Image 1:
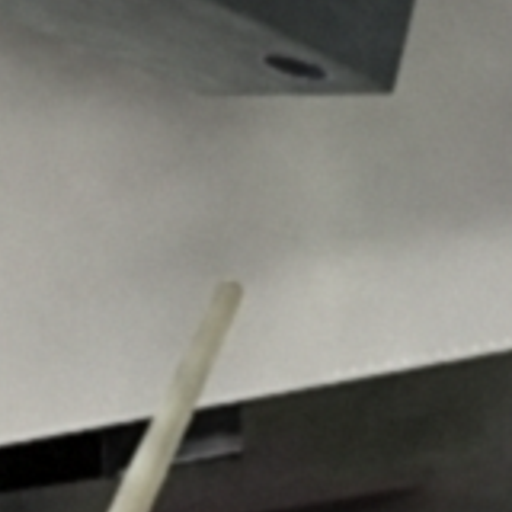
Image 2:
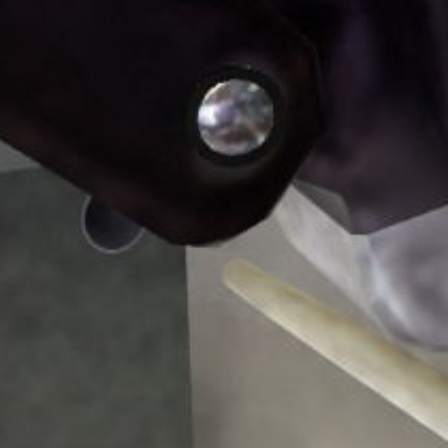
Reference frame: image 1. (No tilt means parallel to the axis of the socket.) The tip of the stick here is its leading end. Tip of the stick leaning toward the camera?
No
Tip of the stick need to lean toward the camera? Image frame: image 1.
Yes
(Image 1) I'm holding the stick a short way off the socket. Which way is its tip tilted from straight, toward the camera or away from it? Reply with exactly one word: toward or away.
away
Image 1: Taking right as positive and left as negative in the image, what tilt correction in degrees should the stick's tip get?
-9°
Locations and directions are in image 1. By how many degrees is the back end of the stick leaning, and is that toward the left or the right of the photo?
9°, toward the left.
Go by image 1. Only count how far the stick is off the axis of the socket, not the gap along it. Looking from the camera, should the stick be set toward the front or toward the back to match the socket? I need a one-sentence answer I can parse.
It should be set toward the front.
